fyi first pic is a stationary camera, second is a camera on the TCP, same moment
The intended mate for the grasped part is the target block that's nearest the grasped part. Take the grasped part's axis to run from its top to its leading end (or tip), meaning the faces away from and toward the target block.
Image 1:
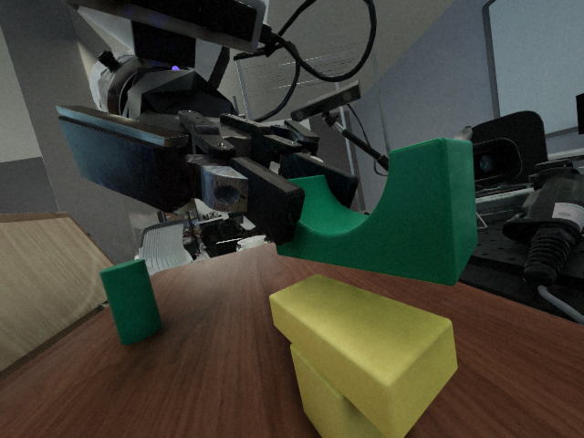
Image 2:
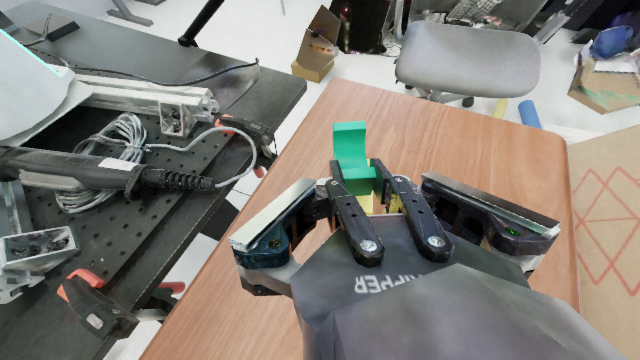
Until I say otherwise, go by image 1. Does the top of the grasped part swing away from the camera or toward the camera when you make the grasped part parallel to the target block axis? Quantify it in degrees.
2 deg away
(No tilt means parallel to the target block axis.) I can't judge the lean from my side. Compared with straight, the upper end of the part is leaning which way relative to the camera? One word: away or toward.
toward
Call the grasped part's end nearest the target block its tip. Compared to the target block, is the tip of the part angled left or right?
Left.
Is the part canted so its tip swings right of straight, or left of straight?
Left
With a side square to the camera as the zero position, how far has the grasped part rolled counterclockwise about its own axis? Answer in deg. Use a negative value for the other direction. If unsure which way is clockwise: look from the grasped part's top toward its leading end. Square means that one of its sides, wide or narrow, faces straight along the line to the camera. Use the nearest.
-33
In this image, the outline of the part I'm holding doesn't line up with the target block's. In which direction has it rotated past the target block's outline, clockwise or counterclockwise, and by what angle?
Counterclockwise, 10°.
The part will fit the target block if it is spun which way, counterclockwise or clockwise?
clockwise
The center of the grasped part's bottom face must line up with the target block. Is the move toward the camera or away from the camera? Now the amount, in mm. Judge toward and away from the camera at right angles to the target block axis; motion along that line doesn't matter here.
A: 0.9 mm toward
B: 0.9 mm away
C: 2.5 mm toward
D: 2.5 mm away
C
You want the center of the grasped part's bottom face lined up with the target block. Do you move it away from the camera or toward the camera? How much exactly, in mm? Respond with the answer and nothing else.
2.5 mm toward
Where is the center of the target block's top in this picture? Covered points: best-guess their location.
(336, 303)
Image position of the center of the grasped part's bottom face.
(359, 251)
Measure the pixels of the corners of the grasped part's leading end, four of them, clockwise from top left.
(276, 255), (321, 236), (479, 245), (455, 289)
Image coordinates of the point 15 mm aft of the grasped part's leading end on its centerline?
(353, 209)
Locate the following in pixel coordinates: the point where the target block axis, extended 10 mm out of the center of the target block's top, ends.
(331, 277)
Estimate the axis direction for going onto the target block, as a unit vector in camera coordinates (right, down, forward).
[0.21, 0.97, 0.09]
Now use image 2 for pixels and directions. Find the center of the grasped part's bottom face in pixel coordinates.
(350, 168)
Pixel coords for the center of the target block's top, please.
(358, 182)
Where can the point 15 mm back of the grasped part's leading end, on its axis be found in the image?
(351, 158)
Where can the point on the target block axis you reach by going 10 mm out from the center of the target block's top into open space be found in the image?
(359, 177)
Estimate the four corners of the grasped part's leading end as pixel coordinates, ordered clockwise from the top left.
(332, 144), (360, 142), (371, 195), (337, 197)
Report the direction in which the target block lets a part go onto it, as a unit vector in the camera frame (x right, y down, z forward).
[0.05, 0.48, 0.88]
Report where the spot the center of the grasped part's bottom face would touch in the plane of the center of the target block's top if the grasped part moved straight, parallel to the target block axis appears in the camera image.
(348, 177)
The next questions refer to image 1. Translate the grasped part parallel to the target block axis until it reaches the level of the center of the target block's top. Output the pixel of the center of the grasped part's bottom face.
(367, 297)
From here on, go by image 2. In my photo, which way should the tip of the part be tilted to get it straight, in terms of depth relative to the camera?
Away from the camera
